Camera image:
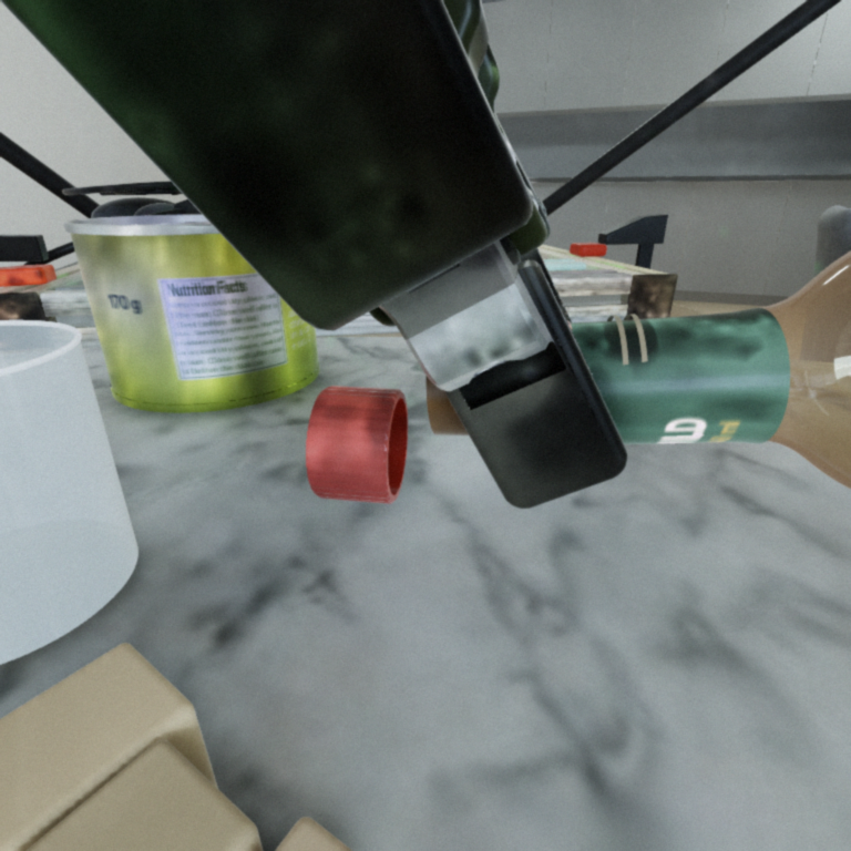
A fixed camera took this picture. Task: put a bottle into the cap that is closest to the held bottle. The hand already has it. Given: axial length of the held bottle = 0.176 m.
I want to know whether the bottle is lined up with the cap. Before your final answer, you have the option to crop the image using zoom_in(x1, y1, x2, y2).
zoom_in(310, 40, 810, 540)
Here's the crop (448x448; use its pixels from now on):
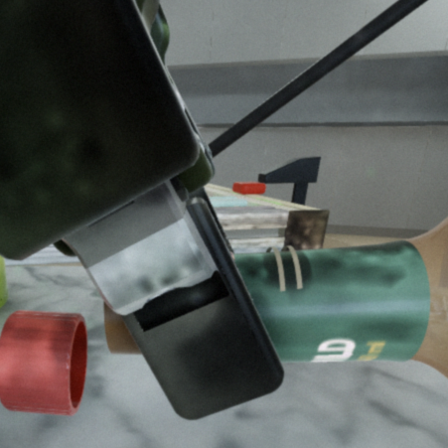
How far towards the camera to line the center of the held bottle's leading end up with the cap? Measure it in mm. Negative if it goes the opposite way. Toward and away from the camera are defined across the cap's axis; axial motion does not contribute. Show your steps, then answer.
Leading end at [110, 312], cap at [78, 364]
Gap along the axis ≈ 7.1 mm
Pushed straight in, it lands at [80, 310]
Its miss has a component of 1.6 px closer to the camera
Scale that way ≈ 0.83 px/mm
Offset = 1.6 / 0.83 = 1.9 mm
Answer: -1.9
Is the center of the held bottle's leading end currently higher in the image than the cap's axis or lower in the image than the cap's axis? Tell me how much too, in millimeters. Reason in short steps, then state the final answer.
Leading end at [110, 312], cap at [78, 364]
Gap along the axis ≈ 7.1 mm
Pushed straight in, it lands at [80, 310]
Its miss has a component of 53.7 px up in the image
Scale that way ≈ 4.37 px/mm
Offset = 53.7 / 4.37 = 12.3 mm
Answer: Higher, 12.3 mm
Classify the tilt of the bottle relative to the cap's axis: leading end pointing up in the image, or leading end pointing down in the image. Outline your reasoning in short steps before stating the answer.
Leading end at [110, 312]
50 mm back along its center line: [351, 302]
If it were straight, that would be at [347, 324]
The difference has a component of 20.8 px up in the image
At about 4.83 px/mm, that's 20.8 / 4.83 = 4.3 mm
Its back end leans asin(4.3 / 50) = 5° that way, so its leading end points down in the image
Answer: Down
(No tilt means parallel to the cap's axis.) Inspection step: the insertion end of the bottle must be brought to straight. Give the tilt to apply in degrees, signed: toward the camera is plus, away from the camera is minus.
3°
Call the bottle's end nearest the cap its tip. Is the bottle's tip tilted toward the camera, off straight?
No.
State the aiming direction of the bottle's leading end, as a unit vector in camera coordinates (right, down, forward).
[-0.98, 0.03, 0.18]
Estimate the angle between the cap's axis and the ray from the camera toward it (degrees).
79°
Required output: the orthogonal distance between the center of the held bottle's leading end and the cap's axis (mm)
12.4 mm
